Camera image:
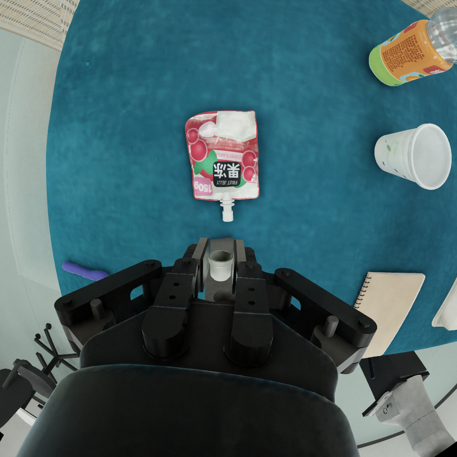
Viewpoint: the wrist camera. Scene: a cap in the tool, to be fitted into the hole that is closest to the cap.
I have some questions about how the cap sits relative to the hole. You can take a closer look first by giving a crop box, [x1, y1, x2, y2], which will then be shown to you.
[160, 210, 280, 330]
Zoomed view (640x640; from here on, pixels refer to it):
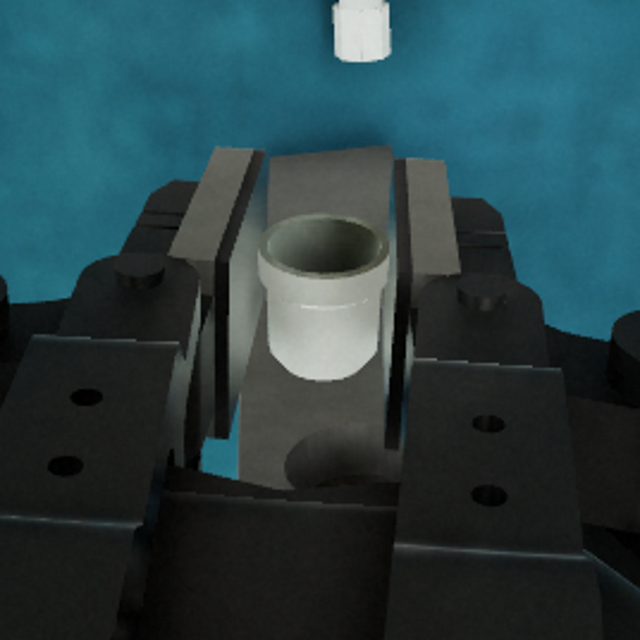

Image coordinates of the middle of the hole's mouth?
(351, 461)

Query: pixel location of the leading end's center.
(322, 354)

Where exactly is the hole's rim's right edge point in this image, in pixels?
(421, 453)

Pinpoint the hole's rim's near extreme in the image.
(356, 502)

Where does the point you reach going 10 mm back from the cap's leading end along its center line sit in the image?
(324, 290)

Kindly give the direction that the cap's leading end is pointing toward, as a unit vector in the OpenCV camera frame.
[-0.03, 0.92, 0.38]

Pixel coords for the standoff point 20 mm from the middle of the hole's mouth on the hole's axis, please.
(340, 348)

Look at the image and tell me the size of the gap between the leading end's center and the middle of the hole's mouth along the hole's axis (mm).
25.8

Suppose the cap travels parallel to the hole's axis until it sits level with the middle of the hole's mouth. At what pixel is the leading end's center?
(339, 507)

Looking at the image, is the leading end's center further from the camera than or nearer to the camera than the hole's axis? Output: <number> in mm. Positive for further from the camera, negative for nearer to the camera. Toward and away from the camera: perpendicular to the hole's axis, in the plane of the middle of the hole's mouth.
-11.2

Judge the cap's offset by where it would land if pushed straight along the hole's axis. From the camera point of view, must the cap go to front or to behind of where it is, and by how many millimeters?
To behind, 11.2 mm

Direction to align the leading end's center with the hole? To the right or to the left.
right

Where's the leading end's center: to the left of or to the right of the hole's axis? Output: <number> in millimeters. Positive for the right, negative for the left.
-2.5

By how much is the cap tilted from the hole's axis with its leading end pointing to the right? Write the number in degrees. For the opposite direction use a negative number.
-5.9

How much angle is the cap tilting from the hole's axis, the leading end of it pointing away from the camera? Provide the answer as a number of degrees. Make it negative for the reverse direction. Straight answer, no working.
4.3
